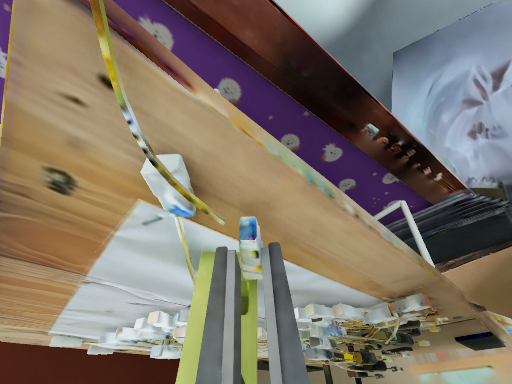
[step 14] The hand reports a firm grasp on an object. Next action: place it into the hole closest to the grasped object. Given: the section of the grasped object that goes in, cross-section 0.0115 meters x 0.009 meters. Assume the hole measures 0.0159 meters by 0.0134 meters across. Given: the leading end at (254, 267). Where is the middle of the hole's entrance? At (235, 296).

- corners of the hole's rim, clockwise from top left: (223, 280), (249, 280), (248, 314), (219, 314)
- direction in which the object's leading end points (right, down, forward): [0.07, 0.68, 0.73]
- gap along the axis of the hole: 19.5 mm
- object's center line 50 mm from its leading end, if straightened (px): (251, 186)
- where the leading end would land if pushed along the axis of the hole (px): (254, 284)
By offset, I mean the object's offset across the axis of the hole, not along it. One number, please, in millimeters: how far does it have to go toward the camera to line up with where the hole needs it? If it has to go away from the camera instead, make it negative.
+4.4 mm
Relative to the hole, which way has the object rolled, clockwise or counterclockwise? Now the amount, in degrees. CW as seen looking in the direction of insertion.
counterclockwise, 1°
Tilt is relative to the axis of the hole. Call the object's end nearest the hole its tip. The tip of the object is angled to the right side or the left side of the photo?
It is angled to the right side.
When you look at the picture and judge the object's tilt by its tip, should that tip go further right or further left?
The tip should go further left.
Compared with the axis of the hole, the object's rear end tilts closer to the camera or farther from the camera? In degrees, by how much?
0°
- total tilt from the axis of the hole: 3°
